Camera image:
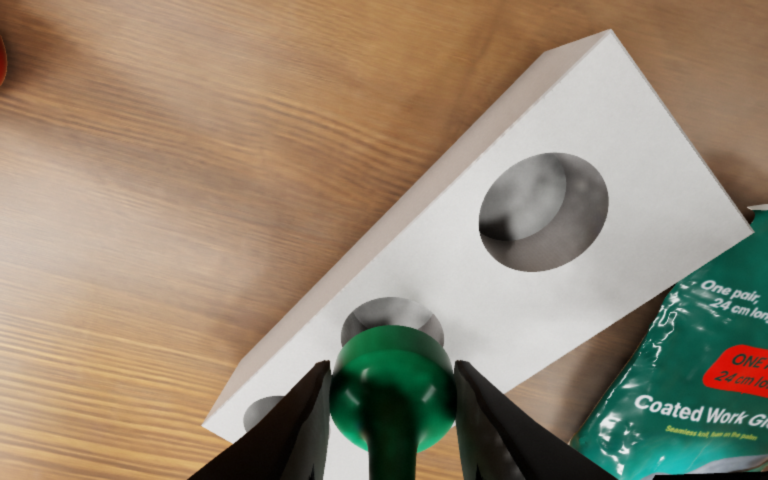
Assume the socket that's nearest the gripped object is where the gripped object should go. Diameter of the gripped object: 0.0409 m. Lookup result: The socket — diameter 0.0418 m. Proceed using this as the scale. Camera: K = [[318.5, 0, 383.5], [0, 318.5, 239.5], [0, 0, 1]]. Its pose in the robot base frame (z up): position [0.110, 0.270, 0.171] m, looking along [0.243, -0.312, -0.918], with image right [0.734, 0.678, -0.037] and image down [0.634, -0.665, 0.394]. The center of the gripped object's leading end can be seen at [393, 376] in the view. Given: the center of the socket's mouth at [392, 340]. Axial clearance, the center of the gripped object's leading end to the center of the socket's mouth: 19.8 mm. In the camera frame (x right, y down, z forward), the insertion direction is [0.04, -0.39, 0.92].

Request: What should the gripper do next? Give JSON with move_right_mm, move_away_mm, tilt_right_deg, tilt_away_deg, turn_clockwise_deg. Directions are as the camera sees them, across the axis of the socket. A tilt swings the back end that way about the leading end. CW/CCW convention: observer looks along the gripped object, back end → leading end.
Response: {"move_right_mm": -0.6, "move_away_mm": 1.7, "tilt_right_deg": 0, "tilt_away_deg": 5, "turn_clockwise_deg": 0}

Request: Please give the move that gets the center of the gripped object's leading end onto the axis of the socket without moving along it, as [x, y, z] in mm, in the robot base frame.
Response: [0.8, -1.7, 0.0]

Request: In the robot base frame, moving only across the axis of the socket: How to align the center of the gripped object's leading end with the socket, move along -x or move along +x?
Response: +x

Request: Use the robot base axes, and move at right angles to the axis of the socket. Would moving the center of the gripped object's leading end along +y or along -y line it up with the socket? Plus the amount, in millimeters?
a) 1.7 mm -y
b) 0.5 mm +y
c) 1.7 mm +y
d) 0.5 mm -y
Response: a

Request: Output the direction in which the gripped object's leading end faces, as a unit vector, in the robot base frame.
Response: [0.06, -0.07, -1.00]

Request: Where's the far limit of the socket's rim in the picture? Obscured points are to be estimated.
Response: [391, 379]

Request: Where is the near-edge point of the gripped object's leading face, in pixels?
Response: [393, 324]

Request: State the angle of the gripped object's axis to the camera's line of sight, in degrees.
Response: 41

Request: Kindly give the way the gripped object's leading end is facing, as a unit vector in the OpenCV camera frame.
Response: [0.03, -0.31, 0.95]

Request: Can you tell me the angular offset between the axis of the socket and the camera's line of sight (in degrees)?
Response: 41

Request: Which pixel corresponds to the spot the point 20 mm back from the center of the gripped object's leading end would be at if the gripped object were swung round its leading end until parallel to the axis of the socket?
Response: [392, 430]

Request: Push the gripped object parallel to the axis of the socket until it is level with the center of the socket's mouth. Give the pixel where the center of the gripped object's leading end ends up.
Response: [393, 337]
